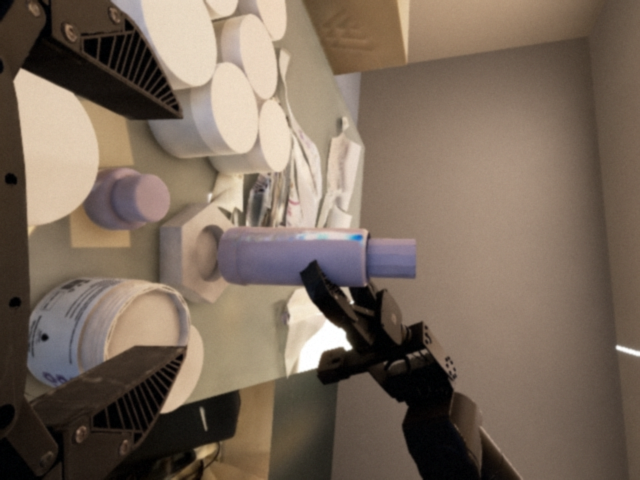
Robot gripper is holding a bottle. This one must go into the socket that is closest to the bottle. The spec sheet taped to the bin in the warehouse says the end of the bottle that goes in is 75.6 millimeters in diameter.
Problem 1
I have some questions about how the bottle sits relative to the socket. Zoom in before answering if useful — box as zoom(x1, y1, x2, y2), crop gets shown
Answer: zoom(140, 90, 480, 430)
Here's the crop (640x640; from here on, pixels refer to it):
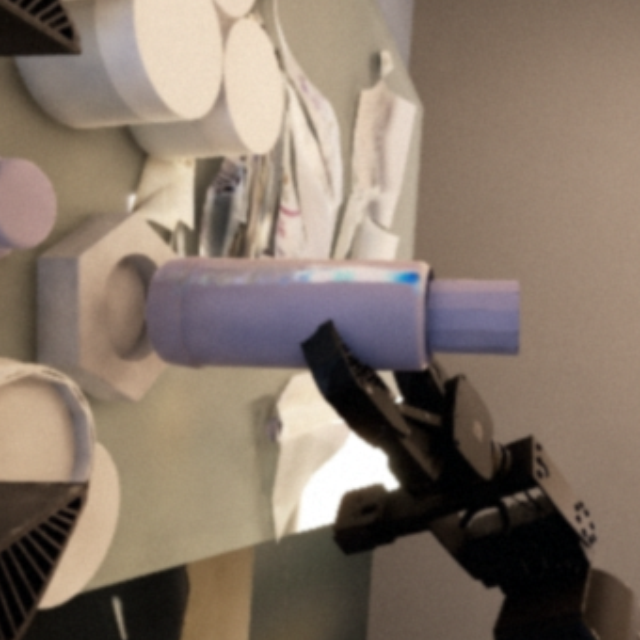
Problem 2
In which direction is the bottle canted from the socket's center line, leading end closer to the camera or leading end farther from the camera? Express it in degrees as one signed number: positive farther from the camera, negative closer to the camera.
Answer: -5
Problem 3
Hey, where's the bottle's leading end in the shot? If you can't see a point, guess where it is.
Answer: (169, 311)
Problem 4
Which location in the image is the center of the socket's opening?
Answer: (137, 307)
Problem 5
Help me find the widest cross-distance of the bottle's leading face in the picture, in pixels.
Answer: 99
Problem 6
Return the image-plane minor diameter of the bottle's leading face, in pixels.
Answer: 49
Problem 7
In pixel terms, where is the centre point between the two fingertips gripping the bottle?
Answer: (316, 289)
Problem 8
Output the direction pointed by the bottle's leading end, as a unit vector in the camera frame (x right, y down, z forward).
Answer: [-0.97, 0.00, 0.25]
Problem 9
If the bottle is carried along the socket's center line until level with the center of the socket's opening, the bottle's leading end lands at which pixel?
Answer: (134, 310)
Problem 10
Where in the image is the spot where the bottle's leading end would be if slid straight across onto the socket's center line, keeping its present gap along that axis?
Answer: (172, 308)
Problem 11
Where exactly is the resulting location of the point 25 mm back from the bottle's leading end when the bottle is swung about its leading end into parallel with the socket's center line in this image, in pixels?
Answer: (201, 312)
